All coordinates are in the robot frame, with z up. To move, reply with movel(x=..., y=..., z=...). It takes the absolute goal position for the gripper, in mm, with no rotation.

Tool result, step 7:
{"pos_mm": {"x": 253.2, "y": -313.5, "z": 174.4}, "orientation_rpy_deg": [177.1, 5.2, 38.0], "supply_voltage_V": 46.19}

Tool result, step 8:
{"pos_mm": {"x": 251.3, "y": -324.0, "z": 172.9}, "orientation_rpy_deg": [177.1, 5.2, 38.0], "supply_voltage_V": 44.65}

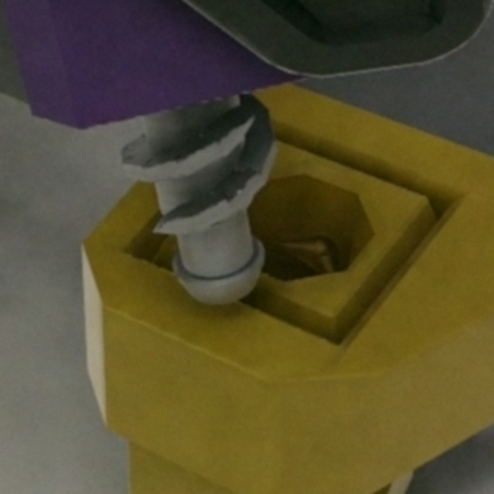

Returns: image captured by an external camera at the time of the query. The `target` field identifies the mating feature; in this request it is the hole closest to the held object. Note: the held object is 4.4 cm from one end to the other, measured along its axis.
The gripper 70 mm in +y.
movel(x=251.3, y=-254.0, z=172.9)
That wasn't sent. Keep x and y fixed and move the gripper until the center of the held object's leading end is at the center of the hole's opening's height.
movel(x=251.3, y=-324.0, z=170.7)
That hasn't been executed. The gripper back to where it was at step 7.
movel(x=253.2, y=-313.5, z=174.4)
